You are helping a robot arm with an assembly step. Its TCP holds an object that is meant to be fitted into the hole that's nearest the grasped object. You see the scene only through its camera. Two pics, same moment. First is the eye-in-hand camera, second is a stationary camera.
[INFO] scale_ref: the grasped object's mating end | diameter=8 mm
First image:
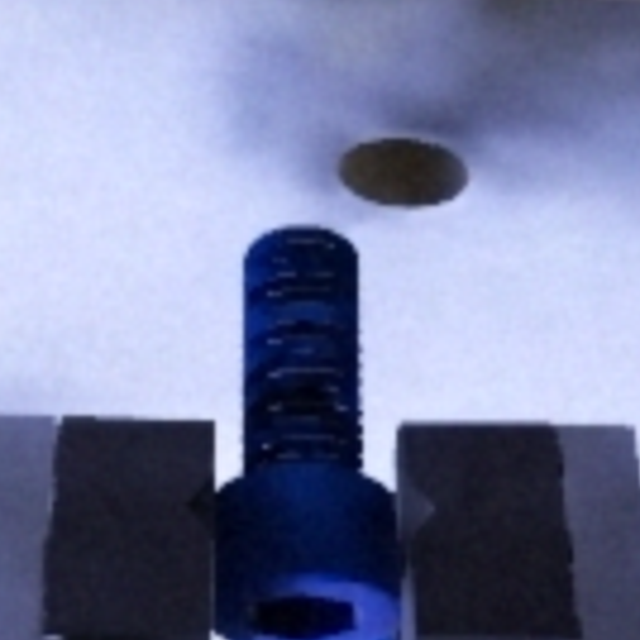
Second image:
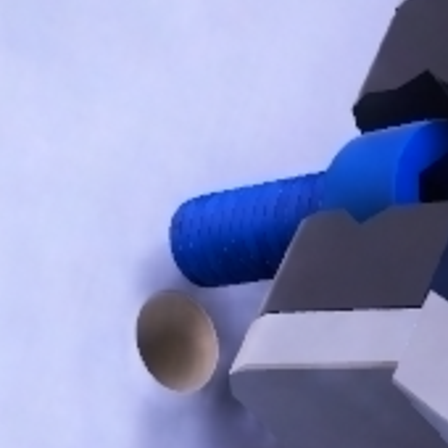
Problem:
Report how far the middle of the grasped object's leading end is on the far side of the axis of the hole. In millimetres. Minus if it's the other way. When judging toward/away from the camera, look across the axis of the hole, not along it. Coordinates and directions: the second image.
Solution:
2.5
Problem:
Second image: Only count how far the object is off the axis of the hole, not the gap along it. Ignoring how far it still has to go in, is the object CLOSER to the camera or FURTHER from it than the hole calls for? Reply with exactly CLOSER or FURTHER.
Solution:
FURTHER
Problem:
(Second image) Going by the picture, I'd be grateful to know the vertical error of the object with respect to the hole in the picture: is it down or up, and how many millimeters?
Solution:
Up, 7.2 mm
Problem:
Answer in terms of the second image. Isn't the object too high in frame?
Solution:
Yes
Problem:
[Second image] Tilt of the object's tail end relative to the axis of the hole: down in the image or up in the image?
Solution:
down
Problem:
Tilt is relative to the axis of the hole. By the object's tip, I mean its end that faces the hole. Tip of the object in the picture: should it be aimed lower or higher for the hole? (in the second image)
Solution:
lower
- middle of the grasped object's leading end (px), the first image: (300, 254)
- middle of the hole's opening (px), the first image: (403, 175)
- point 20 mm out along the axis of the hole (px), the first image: (379, 439)
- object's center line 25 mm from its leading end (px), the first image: (303, 576)
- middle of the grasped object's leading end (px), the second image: (204, 242)
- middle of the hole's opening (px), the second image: (178, 341)
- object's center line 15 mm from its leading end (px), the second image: (329, 220)
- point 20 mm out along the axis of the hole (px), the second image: (333, 283)
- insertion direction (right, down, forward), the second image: [-0.55, 0.18, 0.82]
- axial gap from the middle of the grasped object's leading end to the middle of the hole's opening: 4.9 mm
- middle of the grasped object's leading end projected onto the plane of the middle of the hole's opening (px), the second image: (169, 256)
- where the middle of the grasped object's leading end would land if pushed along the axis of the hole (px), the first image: (307, 194)
